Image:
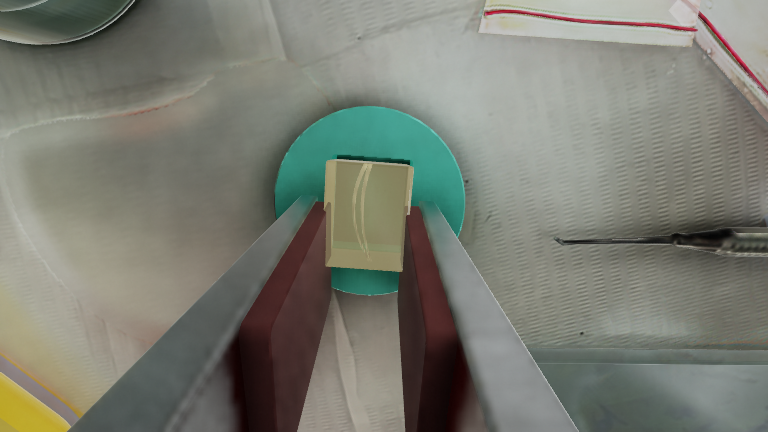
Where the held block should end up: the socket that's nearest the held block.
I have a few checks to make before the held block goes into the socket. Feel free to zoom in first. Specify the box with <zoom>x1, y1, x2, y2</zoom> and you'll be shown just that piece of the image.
<zoom>250, 130, 430, 310</zoom>
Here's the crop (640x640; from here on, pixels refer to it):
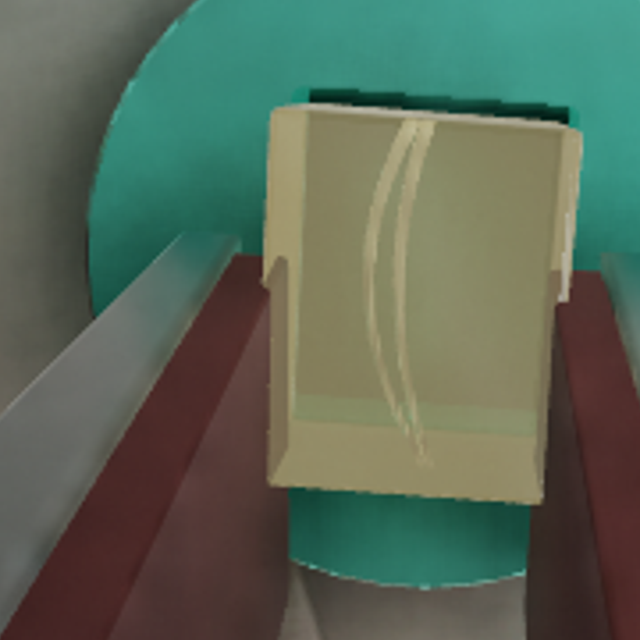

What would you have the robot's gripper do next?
It's lined up and straight, so slide it straight in.

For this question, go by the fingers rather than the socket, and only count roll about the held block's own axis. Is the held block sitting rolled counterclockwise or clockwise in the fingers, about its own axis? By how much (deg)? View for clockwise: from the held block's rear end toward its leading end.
2° clockwise
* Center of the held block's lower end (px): (424, 273)
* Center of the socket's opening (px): (424, 270)
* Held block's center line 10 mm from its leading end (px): (417, 300)
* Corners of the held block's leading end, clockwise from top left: (305, 102), (565, 122), (538, 437), (289, 418)
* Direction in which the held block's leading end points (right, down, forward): [0.00, -0.17, 0.98]

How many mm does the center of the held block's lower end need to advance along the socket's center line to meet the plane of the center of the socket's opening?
Can't tell exactly from nearly end-on: probably 0 to 11 mm. A side view would settle it.
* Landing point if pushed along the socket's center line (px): (426, 267)
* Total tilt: 1°
